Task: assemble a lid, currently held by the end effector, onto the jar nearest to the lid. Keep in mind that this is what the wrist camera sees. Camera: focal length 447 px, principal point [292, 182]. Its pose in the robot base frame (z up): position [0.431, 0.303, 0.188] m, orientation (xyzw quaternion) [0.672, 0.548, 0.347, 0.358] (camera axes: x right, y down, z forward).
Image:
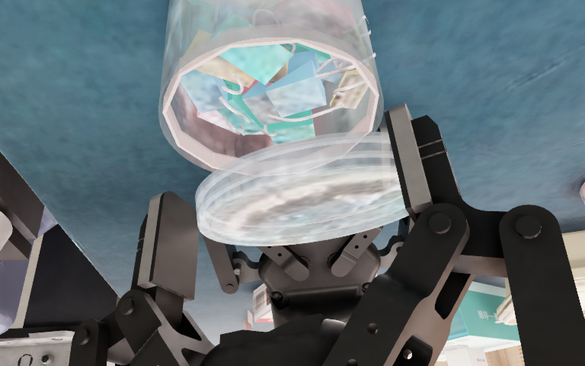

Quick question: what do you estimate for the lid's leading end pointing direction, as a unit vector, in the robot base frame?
[-0.18, -0.05, -0.98]
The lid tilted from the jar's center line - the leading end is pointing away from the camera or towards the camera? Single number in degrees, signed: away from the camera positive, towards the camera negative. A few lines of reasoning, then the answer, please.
Leading end at [315, 187]
10 mm back along its center line: [319, 209]
If it were straight, that would be at [317, 208]
The difference has a component of 1.9 px away from the camera
At about 1.07 px/mm, that's 1.9 / 1.07 = 1.8 mm
Its tail end leans asin(1.8 / 10) = 10° that way, so its leading end points towards the camera
Final answer: -10
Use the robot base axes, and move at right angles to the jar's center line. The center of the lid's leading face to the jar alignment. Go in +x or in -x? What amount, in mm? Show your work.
Move right ≈ -15.8 mm, along [0.11, 0.99, 0.00]
Move away from the camera ≈ -11.0 mm, along [0.99, -0.11, 0.00]
x: -15.8 × 0.11 + -11.0 × 0.99 = -12.6 mm
Final answer: -x, 12.6 mm
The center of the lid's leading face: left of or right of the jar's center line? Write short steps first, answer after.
Leading end at [315, 187], jar at [272, 121]
Gap along the axis ≈ 28.9 mm
Pushed straight on, it lands at [309, 133]
Its miss has a component of 35.1 px right
Scale that way ≈ 2.21 px/mm
Offset = 35.1 / 2.21 = 15.9 mm
Final answer: Right
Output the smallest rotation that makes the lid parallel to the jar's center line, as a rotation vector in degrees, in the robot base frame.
[3, -11, 0]
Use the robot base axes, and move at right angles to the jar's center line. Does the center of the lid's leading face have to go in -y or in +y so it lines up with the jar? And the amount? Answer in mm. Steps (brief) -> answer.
Move right ≈ -15.8 mm, along [0.11, 0.99, 0.00]
Move away from the camera ≈ -11.0 mm, along [0.99, -0.11, 0.00]
y: -15.8 × 0.99 + -11.0 × -0.11 = -14.4 mm
Final answer: -y, 14.4 mm
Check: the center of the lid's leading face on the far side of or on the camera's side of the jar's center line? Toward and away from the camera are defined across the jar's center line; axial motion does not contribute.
Far side
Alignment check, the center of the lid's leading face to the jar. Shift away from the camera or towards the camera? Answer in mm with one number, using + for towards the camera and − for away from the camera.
11.0
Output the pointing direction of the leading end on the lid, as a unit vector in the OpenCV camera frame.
[-0.15, -0.93, 0.34]
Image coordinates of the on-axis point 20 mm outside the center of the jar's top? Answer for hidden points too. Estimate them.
[275, 159]
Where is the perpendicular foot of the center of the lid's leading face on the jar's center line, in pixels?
[276, 177]
